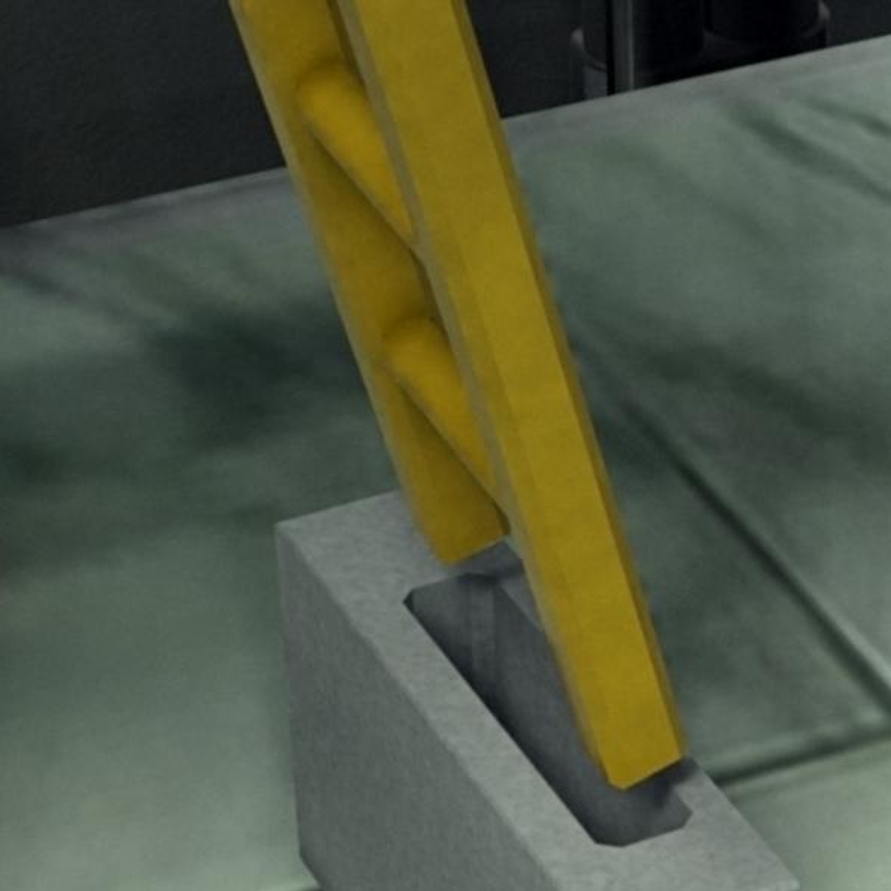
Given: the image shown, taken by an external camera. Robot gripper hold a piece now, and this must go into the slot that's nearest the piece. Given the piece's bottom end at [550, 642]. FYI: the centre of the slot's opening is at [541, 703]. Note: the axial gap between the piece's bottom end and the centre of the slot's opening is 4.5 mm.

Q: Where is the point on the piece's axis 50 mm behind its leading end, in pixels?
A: [418, 239]

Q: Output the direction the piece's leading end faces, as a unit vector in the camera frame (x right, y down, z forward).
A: [0.24, 0.69, 0.69]

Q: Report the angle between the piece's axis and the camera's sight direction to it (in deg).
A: 46°

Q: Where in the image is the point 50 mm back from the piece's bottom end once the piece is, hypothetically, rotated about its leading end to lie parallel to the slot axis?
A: [538, 167]

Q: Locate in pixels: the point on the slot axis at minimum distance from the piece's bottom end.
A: [540, 664]

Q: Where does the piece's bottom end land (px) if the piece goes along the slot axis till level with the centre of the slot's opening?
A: [551, 681]

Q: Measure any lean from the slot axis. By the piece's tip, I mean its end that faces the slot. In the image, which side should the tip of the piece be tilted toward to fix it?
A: Left

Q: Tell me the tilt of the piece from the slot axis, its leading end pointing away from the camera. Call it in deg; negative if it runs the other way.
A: 10

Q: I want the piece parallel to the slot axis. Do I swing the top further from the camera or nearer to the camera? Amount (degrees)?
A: further, 10°

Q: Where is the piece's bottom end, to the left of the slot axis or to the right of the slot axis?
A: right

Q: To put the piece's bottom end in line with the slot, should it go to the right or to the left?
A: left

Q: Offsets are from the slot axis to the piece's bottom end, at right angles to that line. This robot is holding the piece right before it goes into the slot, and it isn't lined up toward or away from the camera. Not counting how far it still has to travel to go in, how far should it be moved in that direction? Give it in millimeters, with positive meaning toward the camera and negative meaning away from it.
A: +3 mm

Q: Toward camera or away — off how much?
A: 3 mm away from the camera.
